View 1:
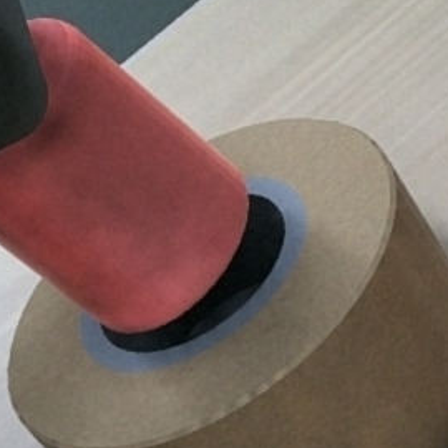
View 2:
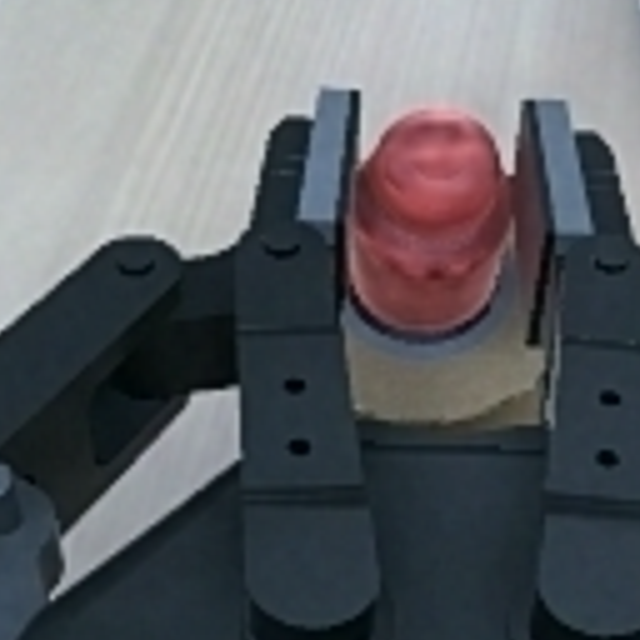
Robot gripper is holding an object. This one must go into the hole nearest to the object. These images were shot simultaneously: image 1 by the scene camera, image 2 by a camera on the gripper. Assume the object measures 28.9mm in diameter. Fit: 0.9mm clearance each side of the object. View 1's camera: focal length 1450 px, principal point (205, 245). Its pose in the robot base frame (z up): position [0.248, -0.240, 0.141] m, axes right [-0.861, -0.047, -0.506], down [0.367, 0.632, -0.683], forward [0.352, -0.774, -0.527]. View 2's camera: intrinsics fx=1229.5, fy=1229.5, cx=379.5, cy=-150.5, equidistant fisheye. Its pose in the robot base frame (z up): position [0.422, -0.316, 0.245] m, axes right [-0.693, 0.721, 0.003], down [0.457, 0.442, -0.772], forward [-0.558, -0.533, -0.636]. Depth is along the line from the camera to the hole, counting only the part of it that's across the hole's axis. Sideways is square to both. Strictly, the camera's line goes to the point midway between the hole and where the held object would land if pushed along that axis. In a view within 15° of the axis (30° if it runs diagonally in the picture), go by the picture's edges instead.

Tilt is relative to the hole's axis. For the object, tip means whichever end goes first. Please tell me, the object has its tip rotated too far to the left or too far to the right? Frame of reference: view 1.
Too far to the right.
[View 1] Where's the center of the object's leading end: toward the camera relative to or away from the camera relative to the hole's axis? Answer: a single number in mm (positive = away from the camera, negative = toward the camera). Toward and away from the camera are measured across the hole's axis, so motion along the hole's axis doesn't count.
-0.4
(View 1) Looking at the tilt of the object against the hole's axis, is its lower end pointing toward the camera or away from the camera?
away
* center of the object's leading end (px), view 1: (170, 246)
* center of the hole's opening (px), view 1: (190, 270)
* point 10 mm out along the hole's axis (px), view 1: (153, 221)
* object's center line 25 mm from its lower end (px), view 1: (47, 146)
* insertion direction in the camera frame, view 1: [0.51, 0.68, 0.53]
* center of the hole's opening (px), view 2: (421, 276)
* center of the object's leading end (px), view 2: (424, 264)
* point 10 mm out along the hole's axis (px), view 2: (423, 250)
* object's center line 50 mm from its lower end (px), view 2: (437, 161)
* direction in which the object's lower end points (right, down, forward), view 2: [-0.01, 0.62, 0.78]
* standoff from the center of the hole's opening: 5.5 mm
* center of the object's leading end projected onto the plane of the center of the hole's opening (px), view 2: (423, 278)
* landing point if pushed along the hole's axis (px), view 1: (190, 272)
